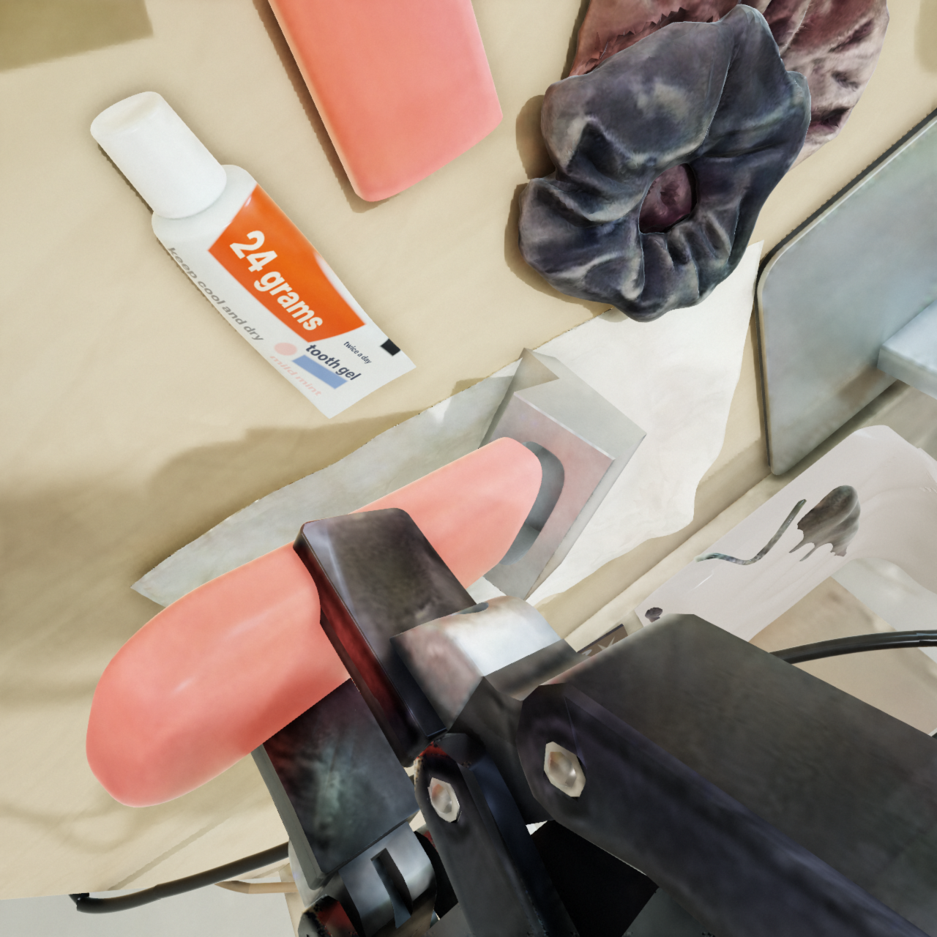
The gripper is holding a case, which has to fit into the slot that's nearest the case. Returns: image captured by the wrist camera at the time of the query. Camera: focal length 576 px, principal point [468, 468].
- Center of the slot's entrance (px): [517, 506]
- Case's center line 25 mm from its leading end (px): [448, 537]
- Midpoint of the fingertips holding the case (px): [307, 604]
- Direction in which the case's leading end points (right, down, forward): [0.49, -0.24, 0.84]
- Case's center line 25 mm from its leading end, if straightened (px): [448, 536]
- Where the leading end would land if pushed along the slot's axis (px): [522, 489]

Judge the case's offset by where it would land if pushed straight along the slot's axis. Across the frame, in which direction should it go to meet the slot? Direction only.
left

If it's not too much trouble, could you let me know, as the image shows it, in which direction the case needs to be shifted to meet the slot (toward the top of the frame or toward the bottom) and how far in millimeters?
Toward the bottom of the frame, 6.0 mm

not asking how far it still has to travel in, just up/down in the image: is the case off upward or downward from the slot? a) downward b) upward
b

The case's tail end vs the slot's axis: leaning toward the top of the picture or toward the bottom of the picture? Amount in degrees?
0.3 degrees down
